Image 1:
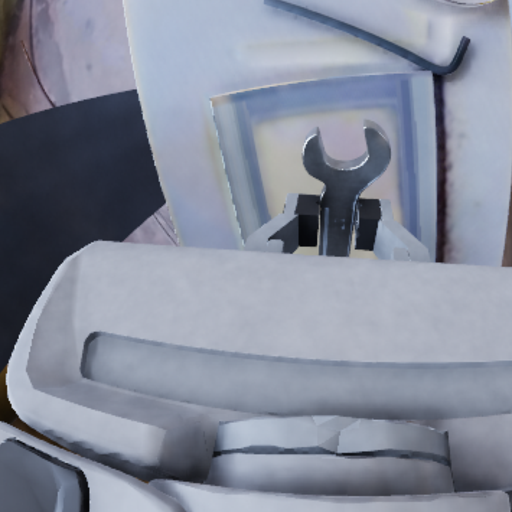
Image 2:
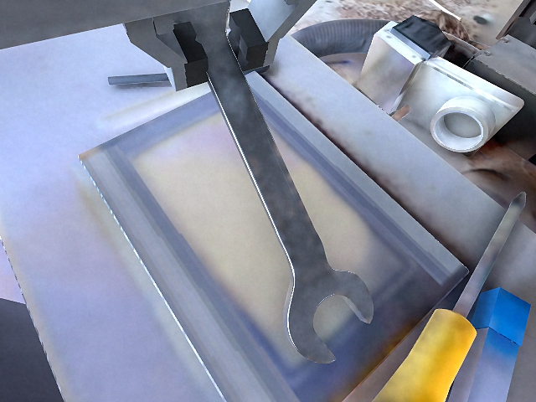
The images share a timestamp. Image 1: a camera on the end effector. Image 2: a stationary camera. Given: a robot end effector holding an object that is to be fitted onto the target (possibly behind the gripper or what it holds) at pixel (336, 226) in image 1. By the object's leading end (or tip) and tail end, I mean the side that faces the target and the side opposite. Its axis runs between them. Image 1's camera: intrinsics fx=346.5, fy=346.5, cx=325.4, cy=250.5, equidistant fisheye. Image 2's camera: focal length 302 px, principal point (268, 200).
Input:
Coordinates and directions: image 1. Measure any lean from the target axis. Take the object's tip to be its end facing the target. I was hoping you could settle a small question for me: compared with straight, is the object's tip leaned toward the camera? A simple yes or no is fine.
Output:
Yes
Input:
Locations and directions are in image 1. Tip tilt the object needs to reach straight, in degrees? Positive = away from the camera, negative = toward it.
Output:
+21°
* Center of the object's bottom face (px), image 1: (331, 263)
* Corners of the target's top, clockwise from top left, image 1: (208, 96), (432, 67), (432, 327), (269, 337)
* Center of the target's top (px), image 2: (259, 208)
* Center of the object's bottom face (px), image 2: (255, 155)
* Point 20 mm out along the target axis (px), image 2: (259, 191)
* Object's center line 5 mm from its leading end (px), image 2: (257, 151)
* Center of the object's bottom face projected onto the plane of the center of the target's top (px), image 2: (255, 207)
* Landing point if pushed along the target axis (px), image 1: (334, 224)
